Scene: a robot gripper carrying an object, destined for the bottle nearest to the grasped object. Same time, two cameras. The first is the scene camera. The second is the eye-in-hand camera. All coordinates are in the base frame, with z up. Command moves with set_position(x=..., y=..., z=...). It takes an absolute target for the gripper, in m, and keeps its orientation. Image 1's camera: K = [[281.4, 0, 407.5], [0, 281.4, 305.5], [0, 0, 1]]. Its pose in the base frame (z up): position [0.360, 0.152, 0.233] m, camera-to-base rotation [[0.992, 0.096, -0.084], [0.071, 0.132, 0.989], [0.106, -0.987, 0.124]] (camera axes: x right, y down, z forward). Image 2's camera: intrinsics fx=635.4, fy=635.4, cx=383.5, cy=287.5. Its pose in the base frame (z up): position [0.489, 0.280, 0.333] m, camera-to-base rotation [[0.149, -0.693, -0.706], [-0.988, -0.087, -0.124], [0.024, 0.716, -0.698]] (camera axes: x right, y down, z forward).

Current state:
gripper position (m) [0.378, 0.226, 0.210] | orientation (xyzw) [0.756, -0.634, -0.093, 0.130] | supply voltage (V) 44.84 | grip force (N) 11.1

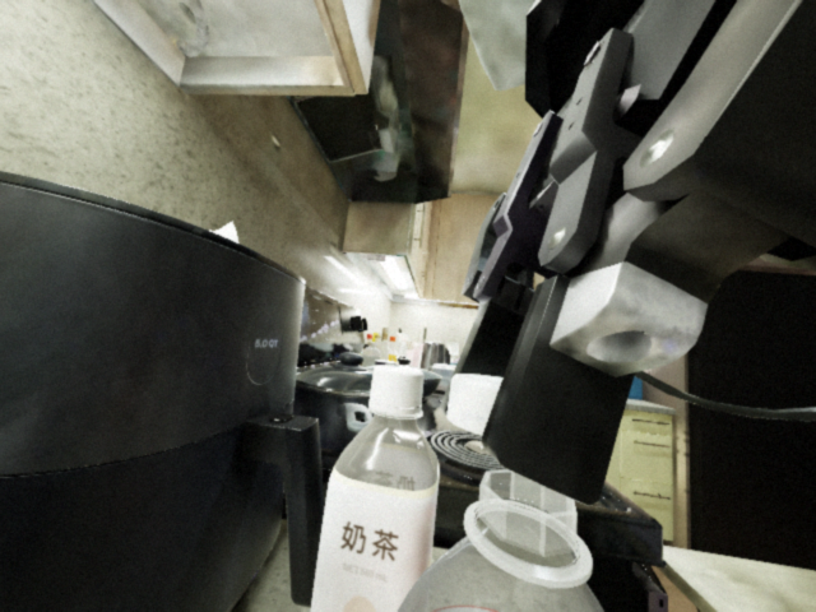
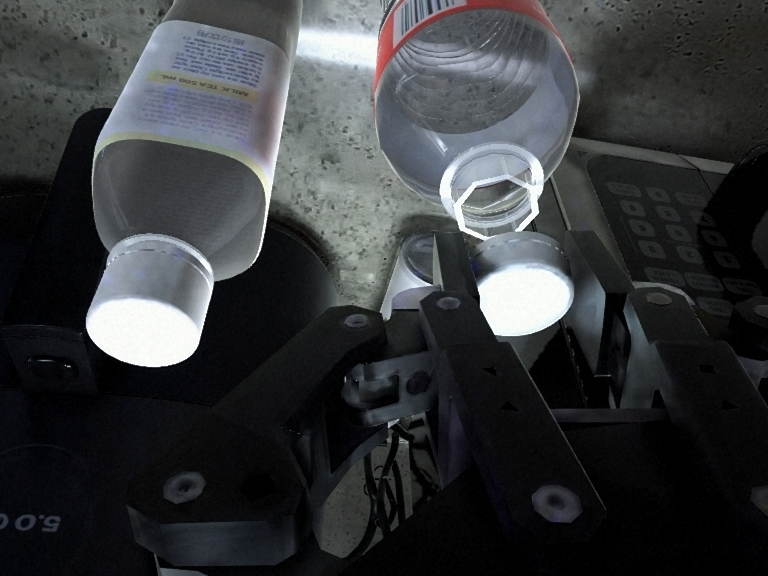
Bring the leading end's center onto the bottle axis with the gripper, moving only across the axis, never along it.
set_position(x=0.386, y=0.230, z=0.210)
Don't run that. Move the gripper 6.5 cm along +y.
set_position(x=0.378, y=0.291, z=0.210)
